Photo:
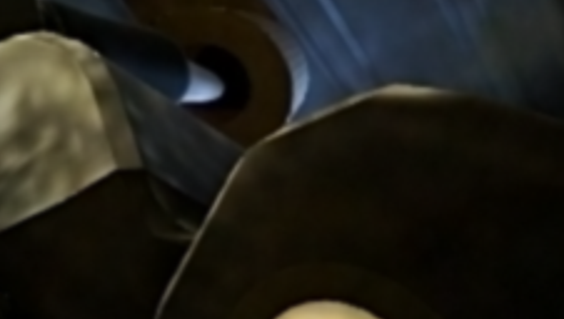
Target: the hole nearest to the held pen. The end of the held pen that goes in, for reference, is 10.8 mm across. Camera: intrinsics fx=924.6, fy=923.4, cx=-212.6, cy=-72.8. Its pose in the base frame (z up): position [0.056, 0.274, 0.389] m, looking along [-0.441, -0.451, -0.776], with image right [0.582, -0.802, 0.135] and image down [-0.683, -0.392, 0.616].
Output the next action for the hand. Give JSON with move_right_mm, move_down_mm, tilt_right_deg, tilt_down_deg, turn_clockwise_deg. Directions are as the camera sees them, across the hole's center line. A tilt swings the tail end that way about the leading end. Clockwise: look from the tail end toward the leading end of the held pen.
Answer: {"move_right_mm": -1.8, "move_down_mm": -0.1, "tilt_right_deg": 14, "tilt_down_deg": 8, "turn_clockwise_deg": 0}
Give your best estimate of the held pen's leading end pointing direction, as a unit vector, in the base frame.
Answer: [-0.02, -0.95, -0.30]
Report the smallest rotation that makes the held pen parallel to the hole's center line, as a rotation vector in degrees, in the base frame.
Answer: [15, 2, -6]
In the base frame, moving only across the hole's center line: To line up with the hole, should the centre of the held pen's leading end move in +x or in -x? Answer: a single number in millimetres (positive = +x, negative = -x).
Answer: -1
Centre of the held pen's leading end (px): [213, 87]
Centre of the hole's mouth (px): [204, 84]
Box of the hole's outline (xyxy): [160, 43, 249, 126]
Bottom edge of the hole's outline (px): [206, 126]
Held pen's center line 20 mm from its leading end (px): [148, 73]
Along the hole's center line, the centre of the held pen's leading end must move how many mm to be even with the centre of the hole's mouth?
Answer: Unclear when looking along the axis: about 2 to 17 mm. A side view would help.
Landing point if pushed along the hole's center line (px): [217, 85]
